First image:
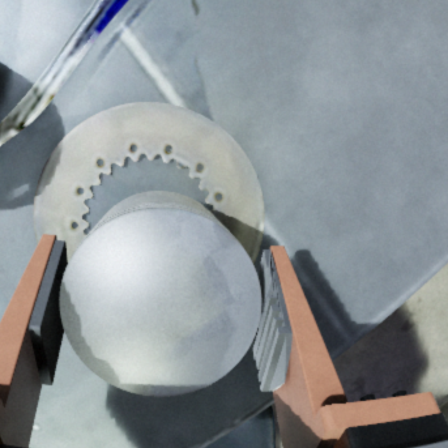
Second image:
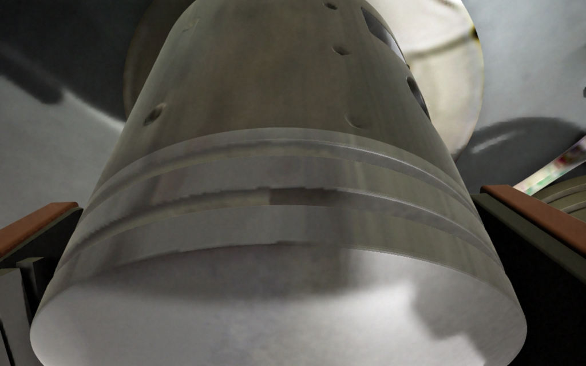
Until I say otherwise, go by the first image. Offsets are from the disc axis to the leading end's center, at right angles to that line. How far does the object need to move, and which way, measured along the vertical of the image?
15.3 mm toward the top

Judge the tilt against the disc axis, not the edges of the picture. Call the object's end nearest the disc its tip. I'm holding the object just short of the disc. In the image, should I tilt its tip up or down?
Up

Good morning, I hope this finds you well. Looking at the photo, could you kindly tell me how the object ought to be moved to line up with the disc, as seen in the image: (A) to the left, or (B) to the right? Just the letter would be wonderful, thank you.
A
